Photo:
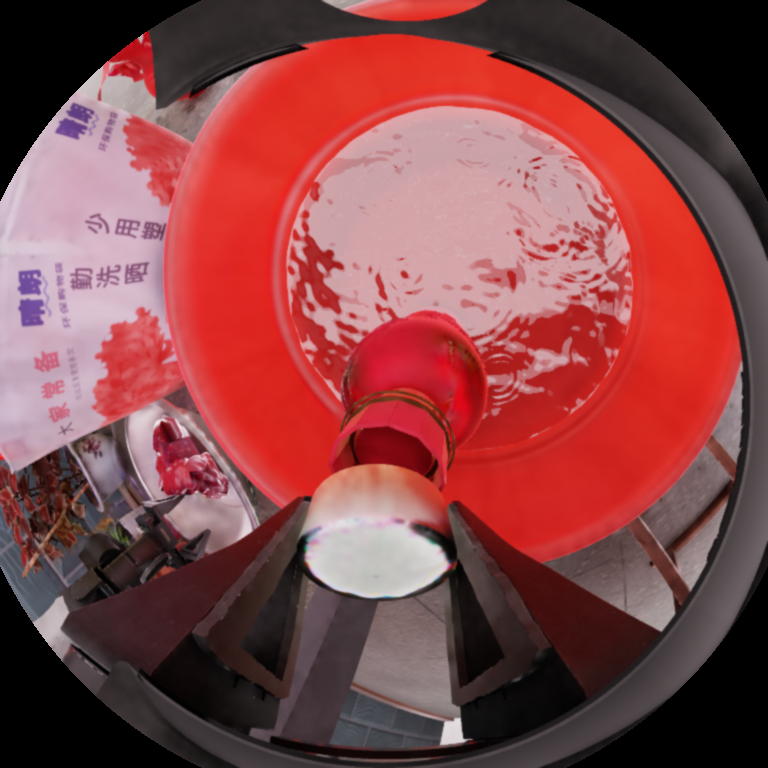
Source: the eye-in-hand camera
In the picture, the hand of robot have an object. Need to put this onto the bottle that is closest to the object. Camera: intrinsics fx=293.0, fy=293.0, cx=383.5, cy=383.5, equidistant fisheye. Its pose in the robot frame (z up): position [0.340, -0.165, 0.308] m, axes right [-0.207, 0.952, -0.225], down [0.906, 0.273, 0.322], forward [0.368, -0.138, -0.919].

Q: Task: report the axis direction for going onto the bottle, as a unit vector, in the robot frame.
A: [0.00, 0.00, -1.00]
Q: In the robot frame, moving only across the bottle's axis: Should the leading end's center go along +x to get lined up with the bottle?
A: no
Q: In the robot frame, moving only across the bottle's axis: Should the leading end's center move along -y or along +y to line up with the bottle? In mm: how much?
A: -y, 1.8 mm
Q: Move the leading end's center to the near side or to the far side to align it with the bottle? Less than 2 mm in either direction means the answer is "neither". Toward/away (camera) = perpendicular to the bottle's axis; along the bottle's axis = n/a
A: near side
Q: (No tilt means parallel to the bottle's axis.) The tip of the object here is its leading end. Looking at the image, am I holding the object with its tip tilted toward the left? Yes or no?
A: Yes
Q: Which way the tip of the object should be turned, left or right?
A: It should be turned to the right.
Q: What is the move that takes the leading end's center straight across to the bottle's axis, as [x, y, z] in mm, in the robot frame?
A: [-12.2, -1.8, 0.0]
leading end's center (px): [378, 514]
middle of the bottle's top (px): [385, 475]
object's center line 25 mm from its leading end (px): [375, 576]
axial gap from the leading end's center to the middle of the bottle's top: 6.6 mm
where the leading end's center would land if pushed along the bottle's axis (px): [382, 502]
